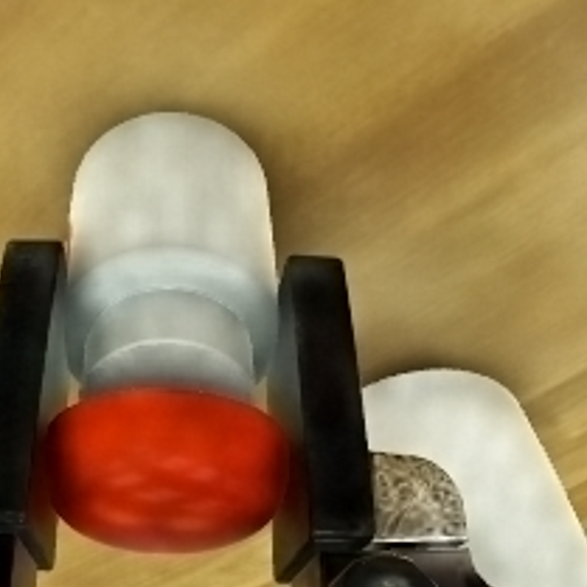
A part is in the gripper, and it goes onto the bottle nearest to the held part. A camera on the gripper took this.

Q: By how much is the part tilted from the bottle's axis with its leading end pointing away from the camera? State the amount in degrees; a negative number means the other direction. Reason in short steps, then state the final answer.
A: Leading end at (166, 446)
10 mm back along its center line: (163, 524)
If it were straight, that would be at (165, 515)
The difference has a component of 11.0 px further from the camera
At about 4.64 px/mm, that's 11.0 / 4.64 = 2.4 mm
Its rear end leans asin(2.4 / 10) = 14° that way, so its leading end points nearer to the camera
Final answer: -14

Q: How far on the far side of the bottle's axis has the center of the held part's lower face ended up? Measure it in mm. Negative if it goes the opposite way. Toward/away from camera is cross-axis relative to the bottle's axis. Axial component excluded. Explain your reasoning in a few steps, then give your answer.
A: Leading end at (166, 446), bottle at (167, 408)
Gap along the axis ≈ 4.0 mm
Pushed straight on, it lands at (166, 421)
Its miss has a component of 12.8 px further from the camera
Scale that way ≈ 5.28 px/mm
Offset = 12.8 / 5.28 = 2.4 mm
Final answer: +2.4
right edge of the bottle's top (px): (257, 409)
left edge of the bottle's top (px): (77, 407)
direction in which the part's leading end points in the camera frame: [0.02, -0.87, 0.49]
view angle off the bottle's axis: 48°
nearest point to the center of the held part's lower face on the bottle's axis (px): (167, 433)
